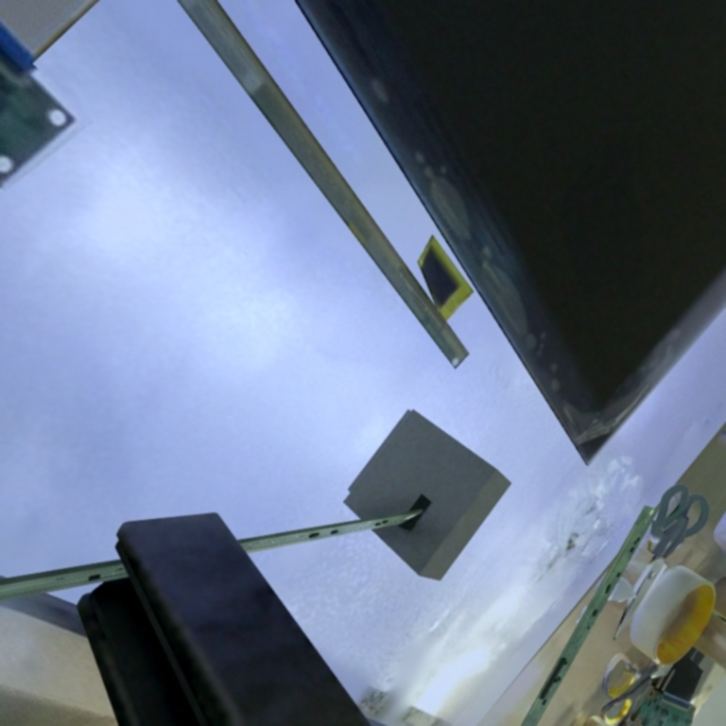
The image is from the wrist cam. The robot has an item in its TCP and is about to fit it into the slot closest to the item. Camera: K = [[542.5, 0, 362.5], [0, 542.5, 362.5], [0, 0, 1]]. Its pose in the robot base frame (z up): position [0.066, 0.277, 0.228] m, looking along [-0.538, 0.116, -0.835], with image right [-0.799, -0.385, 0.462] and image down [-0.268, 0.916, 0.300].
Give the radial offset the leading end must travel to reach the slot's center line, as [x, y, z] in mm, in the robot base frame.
[0.0, -1.2, -1.0]
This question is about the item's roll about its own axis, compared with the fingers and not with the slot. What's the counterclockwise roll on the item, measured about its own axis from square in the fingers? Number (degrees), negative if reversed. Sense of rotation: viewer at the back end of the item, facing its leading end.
-22.7
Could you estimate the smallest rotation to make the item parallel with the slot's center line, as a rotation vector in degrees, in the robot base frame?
[6, 0, -16]
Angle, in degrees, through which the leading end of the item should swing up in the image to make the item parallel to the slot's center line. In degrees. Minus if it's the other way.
-16.9
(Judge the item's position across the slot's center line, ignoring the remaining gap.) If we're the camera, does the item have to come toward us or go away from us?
away from us
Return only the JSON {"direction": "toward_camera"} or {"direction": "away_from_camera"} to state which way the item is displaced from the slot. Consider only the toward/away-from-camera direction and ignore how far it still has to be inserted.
{"direction": "toward_camera"}
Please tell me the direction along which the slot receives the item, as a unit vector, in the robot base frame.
[-0.90, 0.28, -0.34]
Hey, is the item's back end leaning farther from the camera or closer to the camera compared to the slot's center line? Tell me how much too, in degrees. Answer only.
Farther, 2.5°
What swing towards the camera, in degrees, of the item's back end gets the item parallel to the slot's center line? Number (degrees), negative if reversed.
2.5
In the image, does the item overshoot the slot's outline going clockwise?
Yes.
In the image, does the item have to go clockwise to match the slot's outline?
No.
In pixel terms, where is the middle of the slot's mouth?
(414, 514)
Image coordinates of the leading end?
(411, 516)
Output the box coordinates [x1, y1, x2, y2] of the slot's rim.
[397, 493, 431, 535]
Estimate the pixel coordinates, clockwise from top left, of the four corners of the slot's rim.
(421, 493), (431, 502), (407, 535), (397, 526)
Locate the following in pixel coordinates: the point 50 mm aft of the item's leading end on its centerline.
(334, 530)
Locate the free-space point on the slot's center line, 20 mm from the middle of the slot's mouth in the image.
(394, 505)
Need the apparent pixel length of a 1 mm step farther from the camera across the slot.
2.2
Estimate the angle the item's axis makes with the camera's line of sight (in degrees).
31.5°
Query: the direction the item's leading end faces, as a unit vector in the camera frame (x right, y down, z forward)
[0.59, 0.13, 0.80]
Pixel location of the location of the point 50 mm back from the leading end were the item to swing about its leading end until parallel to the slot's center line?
(354, 490)
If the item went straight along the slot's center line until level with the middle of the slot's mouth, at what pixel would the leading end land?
(414, 518)
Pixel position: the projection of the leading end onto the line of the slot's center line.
(410, 512)
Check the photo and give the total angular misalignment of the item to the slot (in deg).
17.1°
